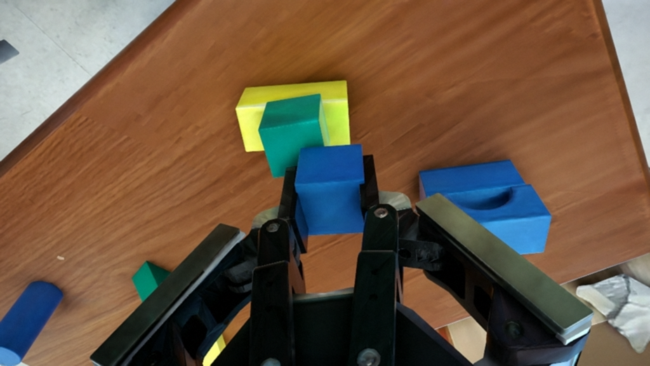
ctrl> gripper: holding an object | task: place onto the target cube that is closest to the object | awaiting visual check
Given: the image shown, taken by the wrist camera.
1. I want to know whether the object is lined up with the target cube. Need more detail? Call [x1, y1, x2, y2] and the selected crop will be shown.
[200, 60, 440, 300]
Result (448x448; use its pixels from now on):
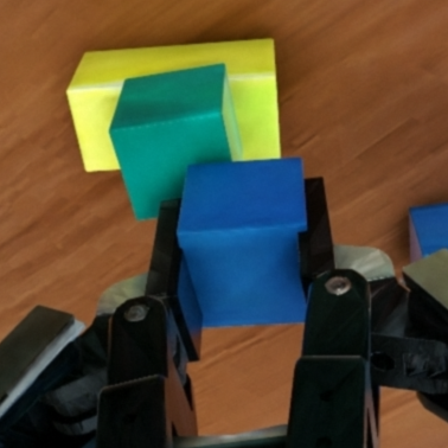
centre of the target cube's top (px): (176, 170)
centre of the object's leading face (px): (249, 208)
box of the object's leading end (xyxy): [187, 155, 307, 255]
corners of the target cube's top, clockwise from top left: (106, 130), (222, 112), (242, 207), (136, 222)
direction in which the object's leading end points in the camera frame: [0.03, -0.60, 0.80]
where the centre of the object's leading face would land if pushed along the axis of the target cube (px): (249, 201)
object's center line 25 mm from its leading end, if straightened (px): (249, 269)
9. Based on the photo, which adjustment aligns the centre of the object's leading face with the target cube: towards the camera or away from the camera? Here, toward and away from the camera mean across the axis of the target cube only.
towards
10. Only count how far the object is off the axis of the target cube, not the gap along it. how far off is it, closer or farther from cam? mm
farther, 8.1 mm
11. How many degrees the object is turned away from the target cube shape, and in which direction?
4.6° clockwise
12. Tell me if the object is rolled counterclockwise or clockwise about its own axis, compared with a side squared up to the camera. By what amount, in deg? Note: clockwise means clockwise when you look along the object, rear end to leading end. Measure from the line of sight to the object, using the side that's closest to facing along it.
counterclockwise, 6.1°
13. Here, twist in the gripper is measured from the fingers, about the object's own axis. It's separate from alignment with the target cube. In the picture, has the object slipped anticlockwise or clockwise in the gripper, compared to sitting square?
clockwise
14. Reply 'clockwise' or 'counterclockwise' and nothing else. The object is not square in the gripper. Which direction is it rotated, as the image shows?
clockwise
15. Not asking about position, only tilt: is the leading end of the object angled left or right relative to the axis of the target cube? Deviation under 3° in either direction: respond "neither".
neither
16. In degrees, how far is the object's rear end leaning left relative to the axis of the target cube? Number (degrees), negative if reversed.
0.6
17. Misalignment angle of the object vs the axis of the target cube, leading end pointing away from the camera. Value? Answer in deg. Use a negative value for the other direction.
-0.3
